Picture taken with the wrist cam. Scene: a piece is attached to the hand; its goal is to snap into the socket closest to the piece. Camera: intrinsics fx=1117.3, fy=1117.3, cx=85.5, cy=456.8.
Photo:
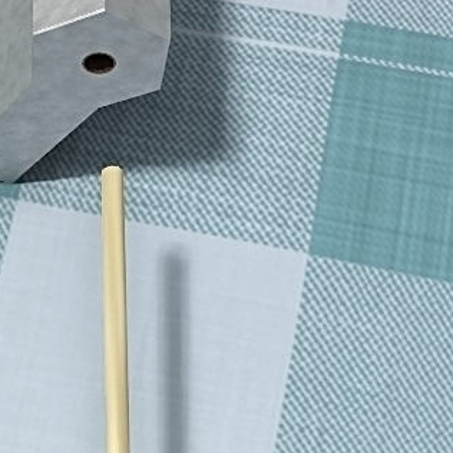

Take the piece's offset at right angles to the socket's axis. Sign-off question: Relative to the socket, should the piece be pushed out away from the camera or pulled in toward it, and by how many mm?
In toward the camera, 4.6 mm
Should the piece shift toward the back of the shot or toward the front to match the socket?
Toward the front
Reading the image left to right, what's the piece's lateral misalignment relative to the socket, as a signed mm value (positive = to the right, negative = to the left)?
+2.8 mm
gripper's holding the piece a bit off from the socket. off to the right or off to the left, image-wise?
to the right
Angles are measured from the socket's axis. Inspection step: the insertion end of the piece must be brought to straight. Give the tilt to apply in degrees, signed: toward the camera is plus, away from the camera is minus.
-5°
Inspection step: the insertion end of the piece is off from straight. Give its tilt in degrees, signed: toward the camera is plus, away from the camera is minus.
5°
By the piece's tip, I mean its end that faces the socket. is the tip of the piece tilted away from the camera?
no
